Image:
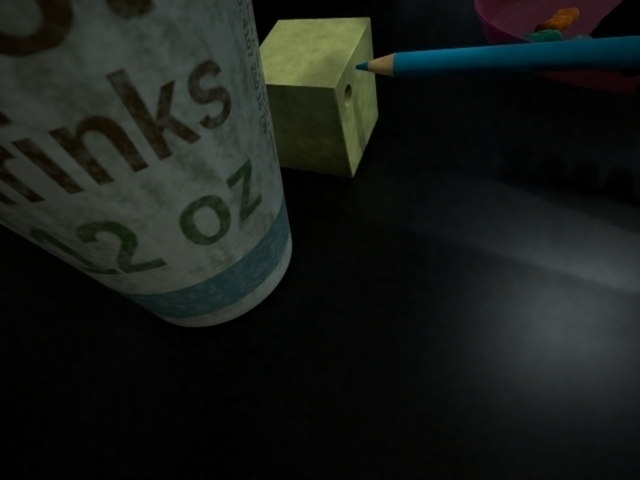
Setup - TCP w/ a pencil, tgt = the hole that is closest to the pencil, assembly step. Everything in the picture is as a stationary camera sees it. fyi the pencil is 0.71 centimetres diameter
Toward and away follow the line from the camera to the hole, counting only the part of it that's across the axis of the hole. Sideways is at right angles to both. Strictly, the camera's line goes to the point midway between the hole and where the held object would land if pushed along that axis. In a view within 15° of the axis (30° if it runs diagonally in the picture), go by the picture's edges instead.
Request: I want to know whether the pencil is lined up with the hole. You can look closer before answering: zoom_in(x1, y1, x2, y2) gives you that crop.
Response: zoom_in(310, 0, 460, 150)
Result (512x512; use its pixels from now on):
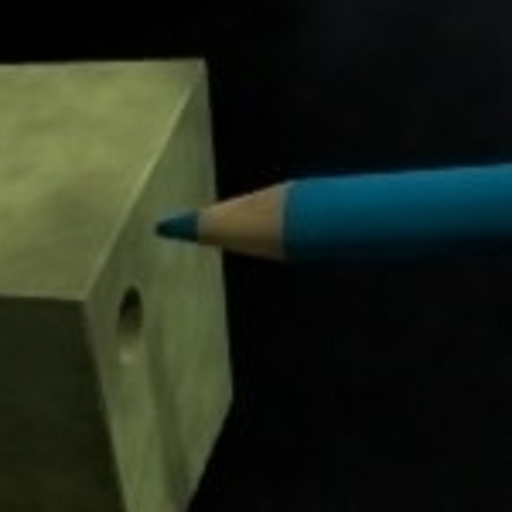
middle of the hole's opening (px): (129, 325)
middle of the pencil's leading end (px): (155, 229)
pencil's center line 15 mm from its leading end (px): (297, 221)
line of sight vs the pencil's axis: 66.8°
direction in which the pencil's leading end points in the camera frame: [-0.88, -0.19, 0.44]
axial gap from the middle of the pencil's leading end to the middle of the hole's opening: 2.5 mm
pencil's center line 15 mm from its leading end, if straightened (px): (299, 233)
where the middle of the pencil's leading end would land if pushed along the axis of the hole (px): (132, 228)
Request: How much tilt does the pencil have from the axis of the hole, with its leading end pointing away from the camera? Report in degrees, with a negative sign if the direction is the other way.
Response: +4.1
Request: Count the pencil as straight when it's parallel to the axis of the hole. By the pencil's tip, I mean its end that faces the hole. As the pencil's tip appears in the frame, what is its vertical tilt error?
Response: Tip tilted down
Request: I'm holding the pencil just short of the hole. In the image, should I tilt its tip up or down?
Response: Up
